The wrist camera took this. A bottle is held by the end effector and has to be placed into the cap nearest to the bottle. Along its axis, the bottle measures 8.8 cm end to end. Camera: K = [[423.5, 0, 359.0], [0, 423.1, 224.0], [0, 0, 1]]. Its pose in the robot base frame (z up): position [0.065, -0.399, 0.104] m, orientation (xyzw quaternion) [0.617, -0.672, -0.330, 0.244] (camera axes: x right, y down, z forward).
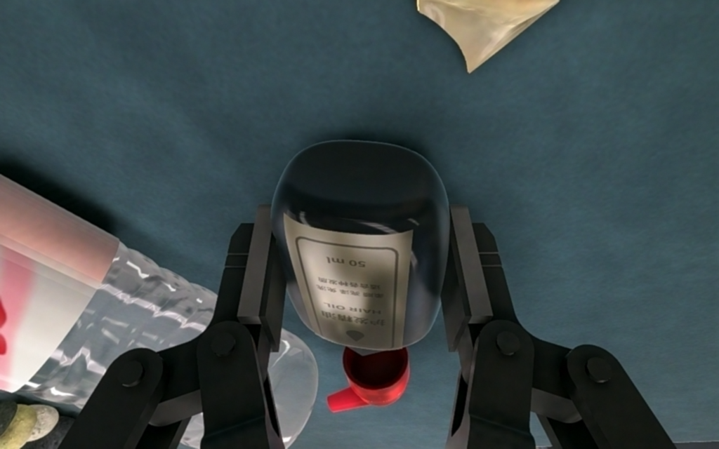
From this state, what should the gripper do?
Swing the bottle's rear end 4° left and 5° to the far side, pivoting on its leading end. Shift the bottle 1.6 mm to the far side. Then guide it straight in.

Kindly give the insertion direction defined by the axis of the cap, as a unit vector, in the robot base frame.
[-1.00, 0.00, -0.02]

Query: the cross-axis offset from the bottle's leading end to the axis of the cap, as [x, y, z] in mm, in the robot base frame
[0.0, 0.4, -1.6]

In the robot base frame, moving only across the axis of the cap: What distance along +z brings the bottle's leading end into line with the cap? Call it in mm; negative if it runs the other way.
-1.6
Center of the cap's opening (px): (375, 356)
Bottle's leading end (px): (367, 324)
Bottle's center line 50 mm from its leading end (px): (363, 259)
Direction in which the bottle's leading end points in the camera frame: [0.05, 0.60, 0.80]
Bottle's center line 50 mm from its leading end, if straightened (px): (351, 250)
